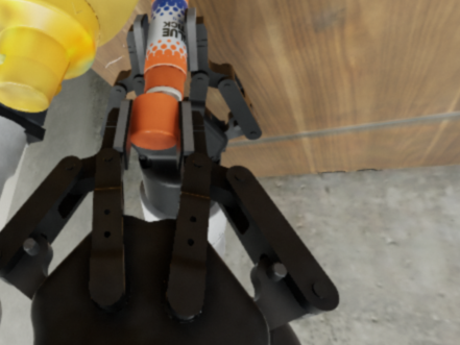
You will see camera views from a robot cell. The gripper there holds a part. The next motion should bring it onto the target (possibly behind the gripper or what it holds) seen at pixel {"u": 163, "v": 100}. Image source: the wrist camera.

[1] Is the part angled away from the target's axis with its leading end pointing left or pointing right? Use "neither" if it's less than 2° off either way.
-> neither
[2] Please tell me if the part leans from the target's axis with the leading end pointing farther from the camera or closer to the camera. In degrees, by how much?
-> 0°
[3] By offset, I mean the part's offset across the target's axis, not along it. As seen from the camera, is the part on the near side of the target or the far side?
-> near
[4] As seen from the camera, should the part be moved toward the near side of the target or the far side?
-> far
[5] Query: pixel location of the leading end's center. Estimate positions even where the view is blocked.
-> (155, 104)
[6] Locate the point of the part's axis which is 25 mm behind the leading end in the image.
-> (153, 142)
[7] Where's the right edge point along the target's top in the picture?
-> (181, 100)
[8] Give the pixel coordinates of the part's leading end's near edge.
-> (156, 92)
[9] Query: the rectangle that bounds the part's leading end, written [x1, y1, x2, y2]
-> [133, 92, 178, 115]
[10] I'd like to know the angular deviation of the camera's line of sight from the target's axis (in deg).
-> 59°
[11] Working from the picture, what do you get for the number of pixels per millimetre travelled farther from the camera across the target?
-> 0.8
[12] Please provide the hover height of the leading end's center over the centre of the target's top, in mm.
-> 6.2 mm
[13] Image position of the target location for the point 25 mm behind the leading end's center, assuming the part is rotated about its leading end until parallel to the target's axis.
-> (152, 142)
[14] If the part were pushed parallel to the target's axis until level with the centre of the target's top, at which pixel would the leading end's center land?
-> (156, 95)
